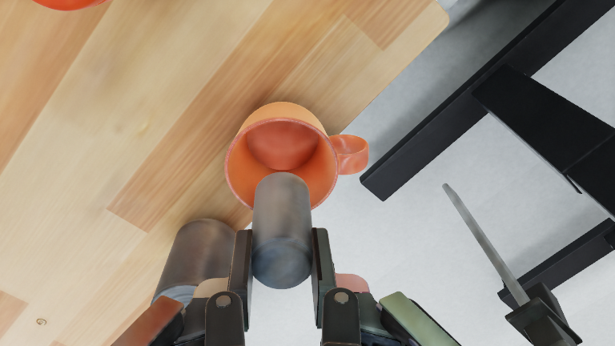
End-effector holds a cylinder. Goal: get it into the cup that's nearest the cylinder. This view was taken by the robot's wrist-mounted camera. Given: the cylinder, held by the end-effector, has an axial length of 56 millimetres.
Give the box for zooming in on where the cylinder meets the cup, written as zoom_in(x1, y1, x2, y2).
zoom_in(140, 40, 390, 290)
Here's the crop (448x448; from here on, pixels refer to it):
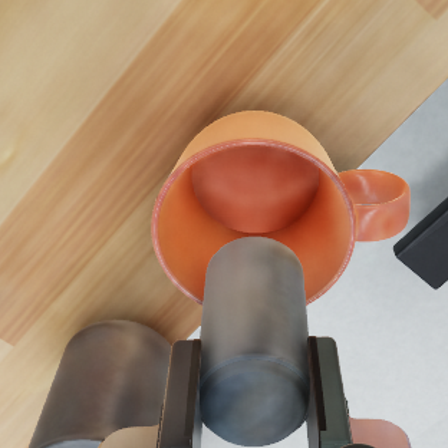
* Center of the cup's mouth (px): x=254, y=234
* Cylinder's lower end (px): x=254, y=277
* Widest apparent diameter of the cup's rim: 191 px
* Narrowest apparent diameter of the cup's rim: 167 px
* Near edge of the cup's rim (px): x=256, y=145
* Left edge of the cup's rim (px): x=157, y=233
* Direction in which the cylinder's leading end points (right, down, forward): [-0.05, -0.51, 0.86]
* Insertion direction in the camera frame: [-0.04, -0.49, 0.87]
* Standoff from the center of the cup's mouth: 2.9 mm
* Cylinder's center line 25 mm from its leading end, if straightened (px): x=254, y=328
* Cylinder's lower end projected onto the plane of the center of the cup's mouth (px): x=255, y=272
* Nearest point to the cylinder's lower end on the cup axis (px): x=254, y=239
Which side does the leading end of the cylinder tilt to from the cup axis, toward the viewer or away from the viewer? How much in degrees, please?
1° toward
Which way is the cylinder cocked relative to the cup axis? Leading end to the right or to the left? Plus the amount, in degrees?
0°
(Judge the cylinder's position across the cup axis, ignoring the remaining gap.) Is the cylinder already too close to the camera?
No
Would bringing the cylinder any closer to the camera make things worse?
No
